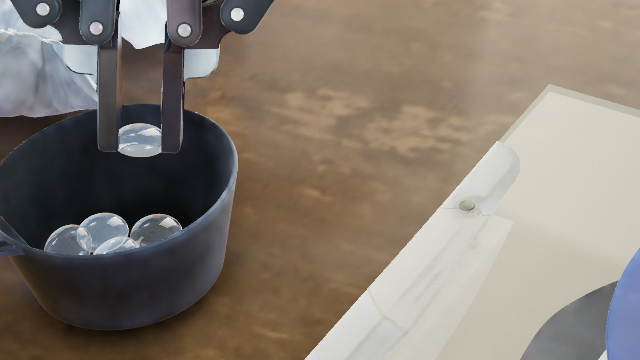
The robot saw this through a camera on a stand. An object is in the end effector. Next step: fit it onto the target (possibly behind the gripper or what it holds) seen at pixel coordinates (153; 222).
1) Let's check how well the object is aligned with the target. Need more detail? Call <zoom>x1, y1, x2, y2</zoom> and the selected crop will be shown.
<zoom>50, 120, 200, 270</zoom>
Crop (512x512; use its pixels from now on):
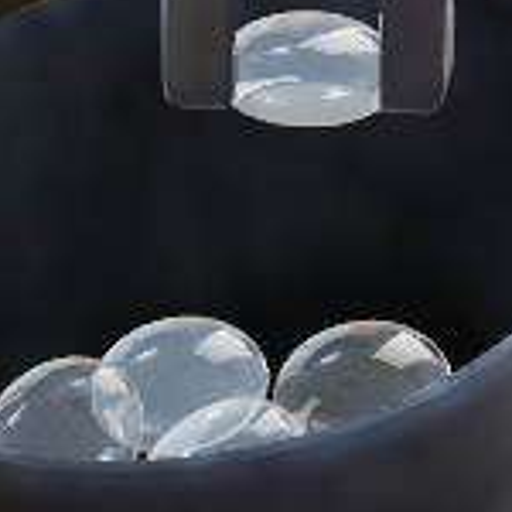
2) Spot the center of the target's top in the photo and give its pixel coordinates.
(354, 348)
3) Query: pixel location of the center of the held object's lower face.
(307, 103)
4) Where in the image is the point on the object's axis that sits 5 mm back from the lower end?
(308, 57)
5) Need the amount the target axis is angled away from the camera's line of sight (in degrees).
53
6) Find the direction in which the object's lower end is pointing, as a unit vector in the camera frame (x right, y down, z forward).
[-0.04, 0.93, 0.36]
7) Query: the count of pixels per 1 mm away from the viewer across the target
5.6
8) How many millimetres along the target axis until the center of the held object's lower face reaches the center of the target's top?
32.6 mm
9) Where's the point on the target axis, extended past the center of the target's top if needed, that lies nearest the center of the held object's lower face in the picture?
(305, 102)
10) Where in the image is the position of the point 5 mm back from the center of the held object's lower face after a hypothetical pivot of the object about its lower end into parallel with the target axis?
(299, 64)
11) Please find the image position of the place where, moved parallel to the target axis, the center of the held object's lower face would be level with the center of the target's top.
(356, 349)
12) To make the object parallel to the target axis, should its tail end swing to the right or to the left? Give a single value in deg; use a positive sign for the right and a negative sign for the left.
-11
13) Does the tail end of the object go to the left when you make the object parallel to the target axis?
yes
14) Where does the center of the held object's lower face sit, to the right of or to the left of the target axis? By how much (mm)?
0.2 mm right
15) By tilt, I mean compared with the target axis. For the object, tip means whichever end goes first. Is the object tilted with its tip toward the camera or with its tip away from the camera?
It's tilted 14° with its tip toward the camera.
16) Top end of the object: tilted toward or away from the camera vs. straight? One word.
away
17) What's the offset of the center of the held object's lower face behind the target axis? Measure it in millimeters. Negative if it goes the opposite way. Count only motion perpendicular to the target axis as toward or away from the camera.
-0.2
